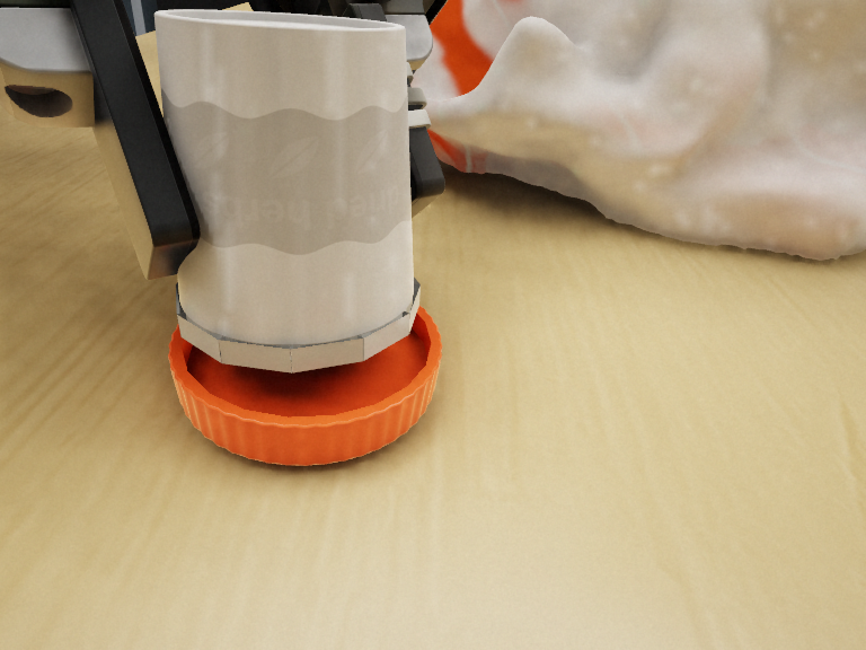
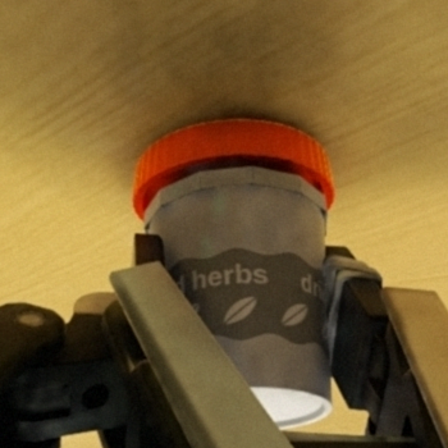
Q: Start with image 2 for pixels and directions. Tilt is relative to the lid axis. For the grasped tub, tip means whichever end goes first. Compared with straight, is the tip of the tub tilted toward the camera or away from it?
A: The tip is tilted 4° away from the camera.
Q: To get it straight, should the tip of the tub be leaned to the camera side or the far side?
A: Lean it 4° to the camera side.
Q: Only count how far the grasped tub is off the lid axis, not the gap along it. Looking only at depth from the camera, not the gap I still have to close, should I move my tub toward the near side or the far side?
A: Toward the far side.
